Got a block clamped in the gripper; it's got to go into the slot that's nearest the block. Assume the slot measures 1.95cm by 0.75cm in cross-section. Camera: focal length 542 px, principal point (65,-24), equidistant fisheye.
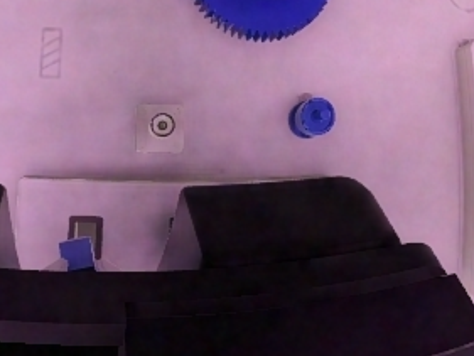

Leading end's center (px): (81,264)
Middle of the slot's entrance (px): (84,248)
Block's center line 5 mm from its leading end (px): (81,268)
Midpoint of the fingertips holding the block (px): (80,269)
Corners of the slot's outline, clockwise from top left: (75,221), (96,222), (93,275), (72,274)
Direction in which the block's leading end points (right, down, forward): [0.02, 0.30, 0.95]
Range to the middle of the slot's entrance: 19.9 cm

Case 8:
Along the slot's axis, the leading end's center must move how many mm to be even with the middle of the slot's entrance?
Can't tell exactly from nearly end-on: about 11 to 32 mm. A look from the side would settle it.
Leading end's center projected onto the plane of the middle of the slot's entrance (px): (85,255)
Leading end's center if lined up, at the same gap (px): (80,257)

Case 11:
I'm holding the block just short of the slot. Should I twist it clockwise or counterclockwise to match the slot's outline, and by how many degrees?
Clockwise, 14 degrees.

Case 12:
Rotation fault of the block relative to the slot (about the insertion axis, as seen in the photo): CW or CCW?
CCW

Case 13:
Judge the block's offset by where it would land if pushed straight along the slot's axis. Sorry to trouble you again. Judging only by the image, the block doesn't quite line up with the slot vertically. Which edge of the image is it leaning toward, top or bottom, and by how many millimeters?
Bottom, 2.6 mm

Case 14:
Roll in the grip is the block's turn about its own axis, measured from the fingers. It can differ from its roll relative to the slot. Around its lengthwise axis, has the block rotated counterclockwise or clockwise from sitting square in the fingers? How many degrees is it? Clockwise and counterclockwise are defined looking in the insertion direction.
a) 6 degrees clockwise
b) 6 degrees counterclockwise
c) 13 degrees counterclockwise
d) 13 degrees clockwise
c
